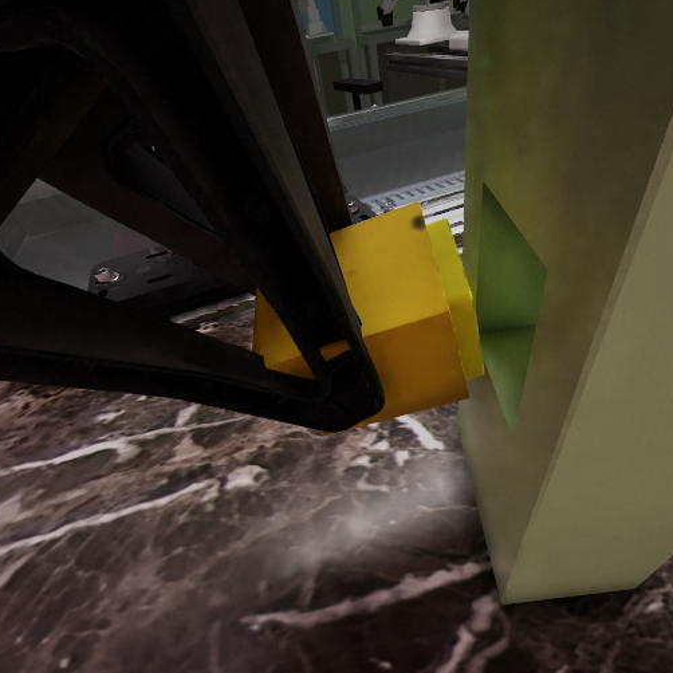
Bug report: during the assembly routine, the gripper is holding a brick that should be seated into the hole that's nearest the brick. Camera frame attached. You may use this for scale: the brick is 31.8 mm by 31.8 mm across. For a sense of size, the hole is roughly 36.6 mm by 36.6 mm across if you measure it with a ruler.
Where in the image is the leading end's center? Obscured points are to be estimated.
(466, 300)
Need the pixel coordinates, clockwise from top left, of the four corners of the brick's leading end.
(445, 210), (474, 302), (485, 379), (461, 298)
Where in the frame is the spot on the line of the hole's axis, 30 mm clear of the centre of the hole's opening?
(351, 332)
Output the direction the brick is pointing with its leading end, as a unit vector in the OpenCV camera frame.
[0.95, -0.25, -0.18]
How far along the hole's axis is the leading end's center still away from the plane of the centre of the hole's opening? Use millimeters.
4.3 mm
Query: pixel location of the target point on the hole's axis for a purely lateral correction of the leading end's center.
(477, 314)
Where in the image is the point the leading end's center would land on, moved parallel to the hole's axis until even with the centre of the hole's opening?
(486, 297)
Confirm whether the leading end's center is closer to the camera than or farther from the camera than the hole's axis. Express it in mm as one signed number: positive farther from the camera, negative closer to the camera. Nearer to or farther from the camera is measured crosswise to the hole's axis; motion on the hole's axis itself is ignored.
+9.4
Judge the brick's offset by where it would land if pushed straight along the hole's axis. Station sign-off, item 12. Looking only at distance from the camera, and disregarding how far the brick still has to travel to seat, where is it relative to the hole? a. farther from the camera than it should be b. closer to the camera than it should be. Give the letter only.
a
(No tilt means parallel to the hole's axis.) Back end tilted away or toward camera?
away
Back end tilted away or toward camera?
away
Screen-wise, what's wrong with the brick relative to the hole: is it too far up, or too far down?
It's too far up on the screen.
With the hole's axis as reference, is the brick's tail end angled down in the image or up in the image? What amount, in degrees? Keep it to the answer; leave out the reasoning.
down, 9°
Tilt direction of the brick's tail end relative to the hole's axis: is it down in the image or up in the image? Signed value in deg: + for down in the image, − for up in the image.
+9
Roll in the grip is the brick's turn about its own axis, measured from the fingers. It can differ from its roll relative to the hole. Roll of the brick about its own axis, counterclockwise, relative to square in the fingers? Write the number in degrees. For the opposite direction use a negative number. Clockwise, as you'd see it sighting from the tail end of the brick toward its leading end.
-13
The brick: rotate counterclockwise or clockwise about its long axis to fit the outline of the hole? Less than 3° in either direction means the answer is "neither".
counterclockwise
